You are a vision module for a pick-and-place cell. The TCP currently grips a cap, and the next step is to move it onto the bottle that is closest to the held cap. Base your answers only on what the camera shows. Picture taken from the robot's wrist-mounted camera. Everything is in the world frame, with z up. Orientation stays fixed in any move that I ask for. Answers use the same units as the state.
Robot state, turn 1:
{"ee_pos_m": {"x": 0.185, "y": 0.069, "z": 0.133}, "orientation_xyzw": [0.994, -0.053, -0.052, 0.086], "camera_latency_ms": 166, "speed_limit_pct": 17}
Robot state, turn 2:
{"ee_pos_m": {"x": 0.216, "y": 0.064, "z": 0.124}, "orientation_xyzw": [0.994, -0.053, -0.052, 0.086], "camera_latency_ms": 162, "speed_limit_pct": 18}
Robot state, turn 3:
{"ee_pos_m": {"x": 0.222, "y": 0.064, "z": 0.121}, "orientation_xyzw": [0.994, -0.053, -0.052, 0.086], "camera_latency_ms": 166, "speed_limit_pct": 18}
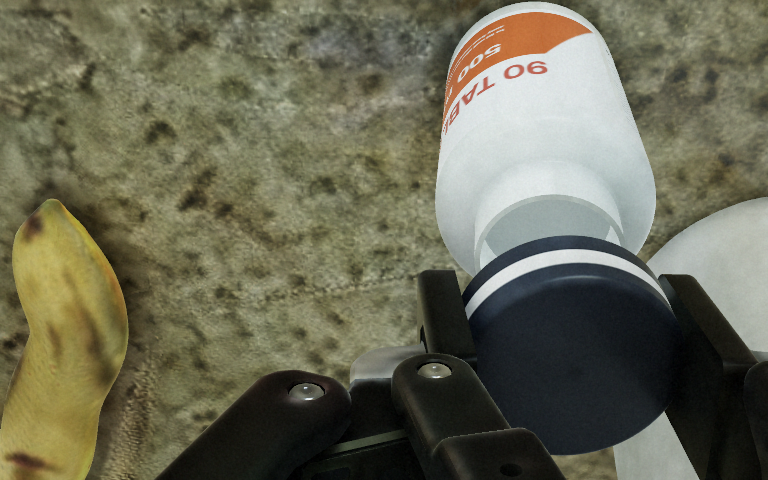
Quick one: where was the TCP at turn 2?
{"x": 0.216, "y": 0.064, "z": 0.124}

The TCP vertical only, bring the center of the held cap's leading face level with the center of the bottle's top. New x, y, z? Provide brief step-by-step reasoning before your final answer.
Now at {"x": 0.222, "y": 0.064, "z": 0.121}
Move by {"x": 0.000, "y": 0.000, "z": -0.023}
x: 0.222 + 0.000 = 0.222
y: 0.064 + 0.000 = 0.064
z: 0.121 - 0.023 = 0.098
=> {"x": 0.222, "y": 0.064, "z": 0.098}
